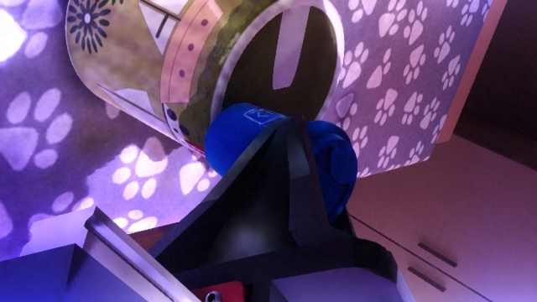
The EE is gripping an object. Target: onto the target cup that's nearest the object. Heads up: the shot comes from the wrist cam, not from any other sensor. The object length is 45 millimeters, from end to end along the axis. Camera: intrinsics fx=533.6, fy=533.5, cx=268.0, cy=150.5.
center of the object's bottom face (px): (233, 137)
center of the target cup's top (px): (283, 87)
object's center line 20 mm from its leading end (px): (269, 158)
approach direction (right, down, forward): [-0.71, -0.42, 0.56]
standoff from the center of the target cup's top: 4.5 mm
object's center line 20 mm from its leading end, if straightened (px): (273, 161)
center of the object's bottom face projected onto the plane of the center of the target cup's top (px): (225, 132)

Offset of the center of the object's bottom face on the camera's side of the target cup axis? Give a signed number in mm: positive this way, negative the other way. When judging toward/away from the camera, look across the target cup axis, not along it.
18.2

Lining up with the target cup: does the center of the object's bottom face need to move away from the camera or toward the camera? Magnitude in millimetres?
18.2 mm away

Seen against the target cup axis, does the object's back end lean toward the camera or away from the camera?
toward

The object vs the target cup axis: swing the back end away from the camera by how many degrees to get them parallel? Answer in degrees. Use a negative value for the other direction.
8.2

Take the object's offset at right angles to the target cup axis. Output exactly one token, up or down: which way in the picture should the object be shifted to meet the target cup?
up

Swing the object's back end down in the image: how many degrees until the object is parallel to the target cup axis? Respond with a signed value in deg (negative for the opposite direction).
1.4

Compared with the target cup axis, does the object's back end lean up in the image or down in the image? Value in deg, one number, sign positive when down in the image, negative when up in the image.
-1.4
